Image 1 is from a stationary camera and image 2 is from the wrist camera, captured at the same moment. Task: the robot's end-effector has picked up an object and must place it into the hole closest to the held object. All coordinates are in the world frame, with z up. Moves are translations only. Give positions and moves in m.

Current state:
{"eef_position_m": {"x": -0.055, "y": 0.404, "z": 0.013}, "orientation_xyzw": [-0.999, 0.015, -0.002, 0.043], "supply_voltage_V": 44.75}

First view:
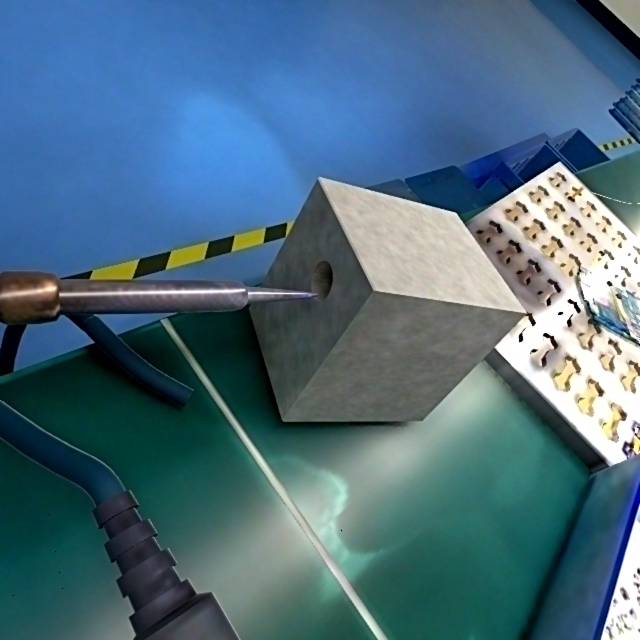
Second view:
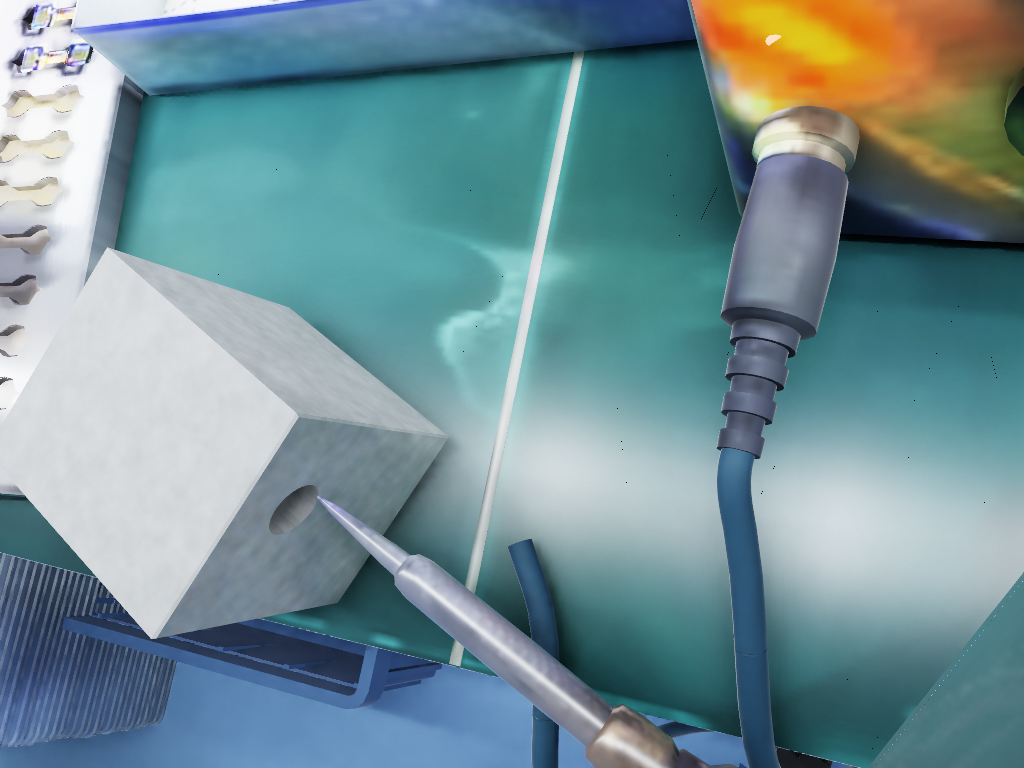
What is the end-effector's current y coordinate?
0.404
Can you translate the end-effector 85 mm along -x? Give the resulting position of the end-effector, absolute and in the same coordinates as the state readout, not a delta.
{"x": -0.140, "y": 0.404, "z": 0.013}
